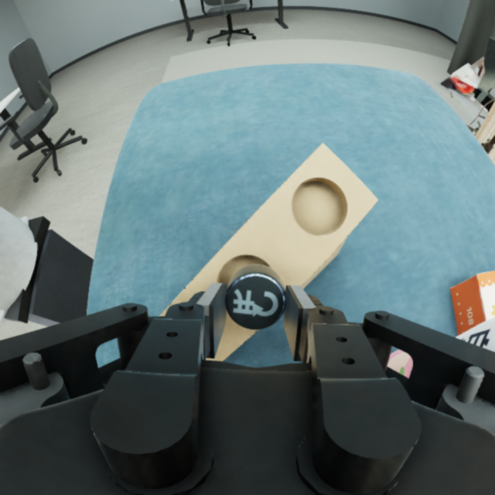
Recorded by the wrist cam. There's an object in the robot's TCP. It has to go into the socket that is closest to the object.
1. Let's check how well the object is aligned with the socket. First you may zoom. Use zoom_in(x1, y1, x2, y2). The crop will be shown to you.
zoom_in(200, 220, 330, 350)
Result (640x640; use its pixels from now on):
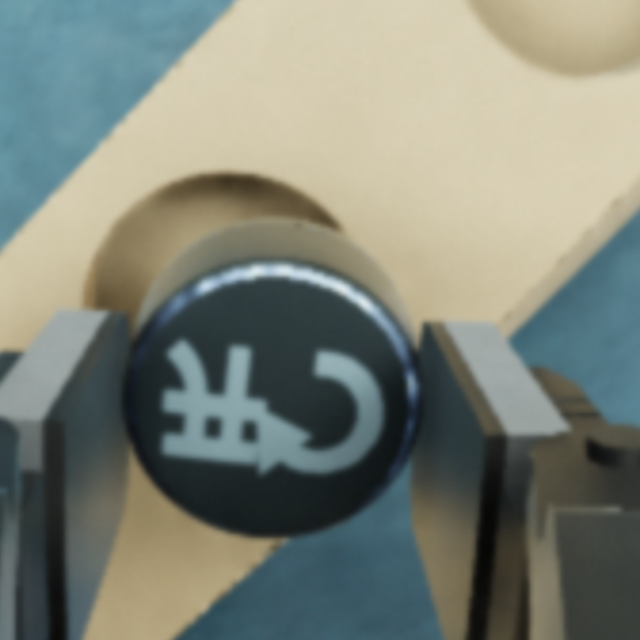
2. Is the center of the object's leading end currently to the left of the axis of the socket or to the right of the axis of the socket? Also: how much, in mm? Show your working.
Leading end at (273,352), socket at (226,316)
Gap along the axis ≈ 18.0 mm
Pushed straight in, it lands at (272,318)
Its miss has a component of 45.8 px to the right
Scale that way ≈ 8.05 px/mm
Offset = 45.8 / 8.05 = 5.7 mm
Answer: 5.7 mm right
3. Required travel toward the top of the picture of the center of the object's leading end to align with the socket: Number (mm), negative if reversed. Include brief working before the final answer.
Leading end at (273,352), socket at (226,316)
Gap along the axis ≈ 18.0 mm
Pushed straight in, it lands at (272,318)
Its miss has a component of 1.7 px toward the bottom of the picture
Scale that way ≈ 7.8 px/mm
Offset = 1.7 / 7.8 = 0.2 mm
Answer: +0.2
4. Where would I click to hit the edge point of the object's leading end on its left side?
(134,350)
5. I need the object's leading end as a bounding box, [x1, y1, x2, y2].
[135, 216, 412, 480]
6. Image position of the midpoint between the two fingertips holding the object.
(271,431)
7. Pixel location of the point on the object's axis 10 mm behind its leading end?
(273,380)
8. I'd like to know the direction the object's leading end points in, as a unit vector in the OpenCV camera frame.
[0.04, -0.11, 0.99]
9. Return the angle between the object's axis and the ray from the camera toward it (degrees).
17
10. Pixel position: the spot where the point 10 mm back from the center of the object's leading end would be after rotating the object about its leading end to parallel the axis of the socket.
(274,375)
